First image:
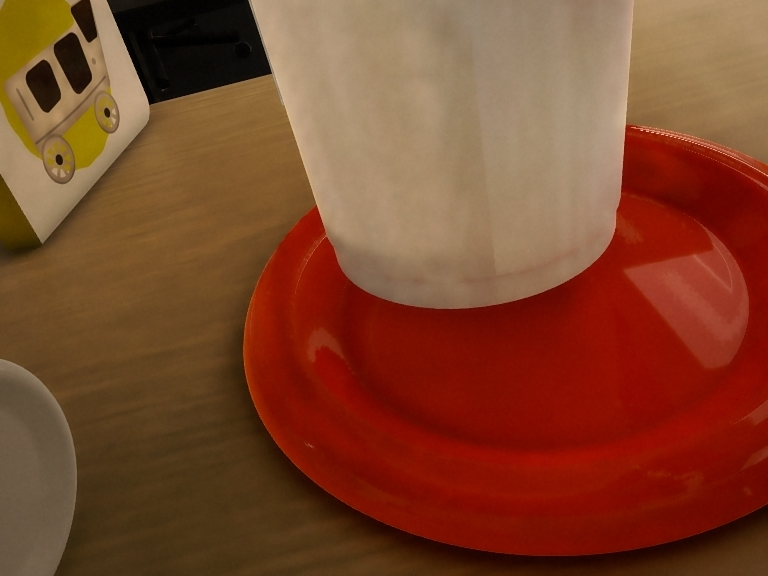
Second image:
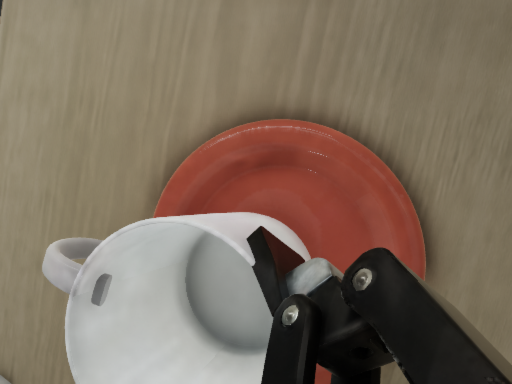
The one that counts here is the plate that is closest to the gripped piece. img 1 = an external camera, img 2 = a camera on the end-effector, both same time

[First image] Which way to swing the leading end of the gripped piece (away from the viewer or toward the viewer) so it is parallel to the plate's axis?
Away
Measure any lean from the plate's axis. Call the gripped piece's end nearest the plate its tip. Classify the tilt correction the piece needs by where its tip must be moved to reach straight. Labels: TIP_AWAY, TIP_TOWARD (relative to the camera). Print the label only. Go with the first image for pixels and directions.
TIP_AWAY
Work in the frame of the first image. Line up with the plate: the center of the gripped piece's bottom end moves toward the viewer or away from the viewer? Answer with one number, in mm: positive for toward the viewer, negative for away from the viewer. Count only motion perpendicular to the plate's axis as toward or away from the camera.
+7.5
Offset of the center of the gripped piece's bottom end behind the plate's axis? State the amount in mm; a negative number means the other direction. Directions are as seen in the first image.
+7.5
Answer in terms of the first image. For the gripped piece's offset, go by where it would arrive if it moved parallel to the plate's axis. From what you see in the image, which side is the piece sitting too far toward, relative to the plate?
The left
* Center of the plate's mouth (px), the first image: (530, 259)
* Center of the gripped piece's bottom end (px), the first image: (471, 227)
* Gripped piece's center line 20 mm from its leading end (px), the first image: (461, 148)
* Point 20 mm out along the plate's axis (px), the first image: (524, 184)
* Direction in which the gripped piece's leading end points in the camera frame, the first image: [0.18, 0.81, 0.56]
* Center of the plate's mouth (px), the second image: (276, 262)
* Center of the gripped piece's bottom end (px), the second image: (249, 280)
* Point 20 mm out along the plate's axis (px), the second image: (269, 272)
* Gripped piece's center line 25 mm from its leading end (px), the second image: (233, 292)
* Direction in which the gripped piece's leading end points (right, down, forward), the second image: [0.27, -0.03, 0.96]
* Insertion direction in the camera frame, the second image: [0.20, -0.06, 0.98]
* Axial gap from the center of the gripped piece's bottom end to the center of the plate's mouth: 5.3 mm
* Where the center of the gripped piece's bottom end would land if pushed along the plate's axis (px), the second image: (251, 277)
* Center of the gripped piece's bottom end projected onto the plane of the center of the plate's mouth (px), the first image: (473, 245)
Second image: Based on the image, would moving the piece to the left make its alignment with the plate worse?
Yes
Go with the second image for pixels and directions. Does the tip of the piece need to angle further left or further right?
Further left
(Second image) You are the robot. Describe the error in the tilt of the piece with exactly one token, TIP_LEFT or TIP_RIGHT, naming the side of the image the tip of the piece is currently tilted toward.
TIP_RIGHT
